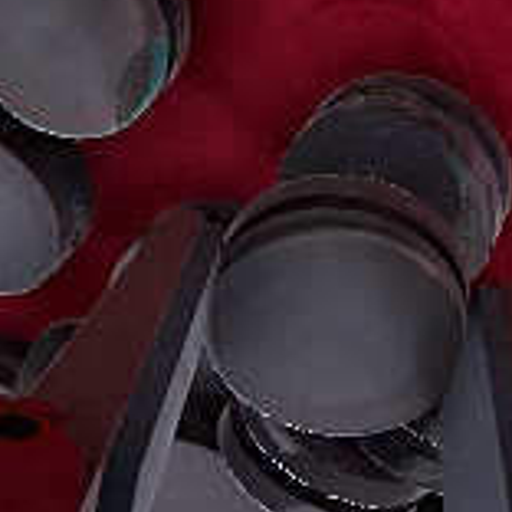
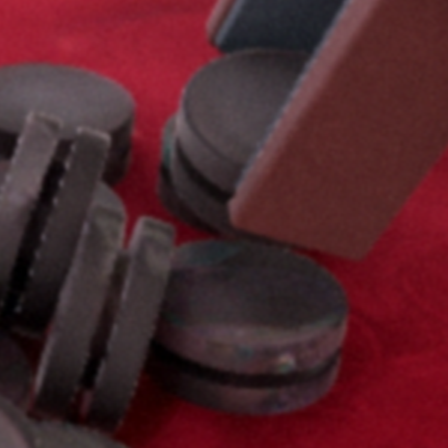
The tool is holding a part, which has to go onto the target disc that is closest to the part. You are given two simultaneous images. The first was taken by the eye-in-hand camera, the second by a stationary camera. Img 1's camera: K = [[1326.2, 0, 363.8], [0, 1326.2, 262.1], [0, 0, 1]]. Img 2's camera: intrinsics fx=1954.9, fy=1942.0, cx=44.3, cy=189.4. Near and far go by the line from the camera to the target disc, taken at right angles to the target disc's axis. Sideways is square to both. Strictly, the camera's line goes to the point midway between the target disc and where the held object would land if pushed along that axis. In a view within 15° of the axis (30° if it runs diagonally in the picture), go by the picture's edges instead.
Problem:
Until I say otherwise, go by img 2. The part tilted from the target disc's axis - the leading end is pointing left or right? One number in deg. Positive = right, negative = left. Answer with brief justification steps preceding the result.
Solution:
Leading end at (276, 178)
10 mm back along its center line: (287, 128)
If it were straight, that would be at (285, 120)
The difference has a component of 3.4 px right
At about 6.69 px/mm, that's 3.4 / 6.69 = 0.5 mm
Its tail end leans asin(0.5 / 10) = 3° that way, so its leading end points left
=> -3
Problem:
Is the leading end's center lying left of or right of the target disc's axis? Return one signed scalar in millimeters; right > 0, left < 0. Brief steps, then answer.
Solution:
Leading end at (276, 178), target disc at (244, 289)
Gap along the axis ≈ 20.6 mm
Pushed straight on, it lands at (259, 291)
Its miss has a component of 14.7 px right
Scale that way ≈ 6.35 px/mm
Offset = 14.7 / 6.35 = 2.3 mm
=> 2.3
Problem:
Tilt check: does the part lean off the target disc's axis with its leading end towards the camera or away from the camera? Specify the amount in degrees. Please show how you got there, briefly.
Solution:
Leading end at (276, 178)
10 mm back along its center line: (287, 128)
If it were straight, that would be at (285, 120)
The difference has a component of 6.0 px towards the camera
At about 2.85 px/mm, that's 6.0 / 2.85 = 2.1 mm
Its tail end leans asin(2.1 / 10) = 12° that way, so its leading end points away from the camera
=> Away, 12°
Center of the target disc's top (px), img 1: (383, 212)
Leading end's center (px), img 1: (343, 278)
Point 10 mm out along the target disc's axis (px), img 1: (361, 248)
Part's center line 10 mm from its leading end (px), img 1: (334, 325)
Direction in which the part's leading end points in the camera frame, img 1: [0.10, -0.59, 0.80]
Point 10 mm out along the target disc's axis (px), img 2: (252, 235)
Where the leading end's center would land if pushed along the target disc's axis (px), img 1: (388, 200)
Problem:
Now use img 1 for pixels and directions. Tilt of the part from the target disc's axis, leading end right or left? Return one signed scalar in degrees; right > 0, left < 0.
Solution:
-12
